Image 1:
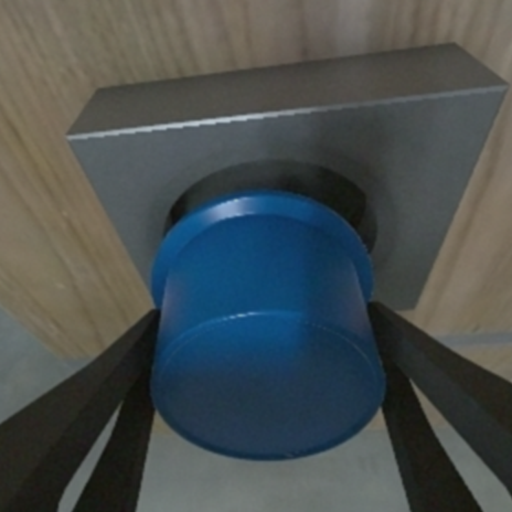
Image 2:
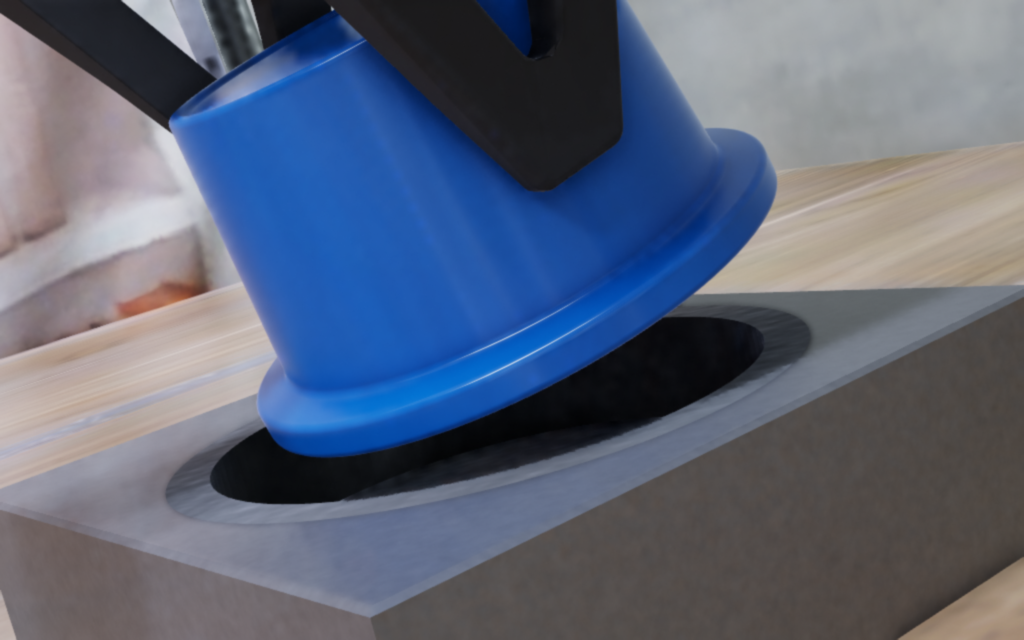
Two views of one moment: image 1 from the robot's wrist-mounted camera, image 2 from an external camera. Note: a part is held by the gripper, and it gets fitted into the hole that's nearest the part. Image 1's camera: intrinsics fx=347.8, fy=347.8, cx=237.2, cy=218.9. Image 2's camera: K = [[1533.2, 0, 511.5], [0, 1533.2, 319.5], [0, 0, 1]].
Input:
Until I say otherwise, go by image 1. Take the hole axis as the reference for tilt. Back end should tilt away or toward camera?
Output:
away
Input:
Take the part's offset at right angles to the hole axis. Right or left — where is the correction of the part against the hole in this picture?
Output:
Right
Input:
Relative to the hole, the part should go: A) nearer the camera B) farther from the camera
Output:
A
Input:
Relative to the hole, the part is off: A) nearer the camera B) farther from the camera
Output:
B
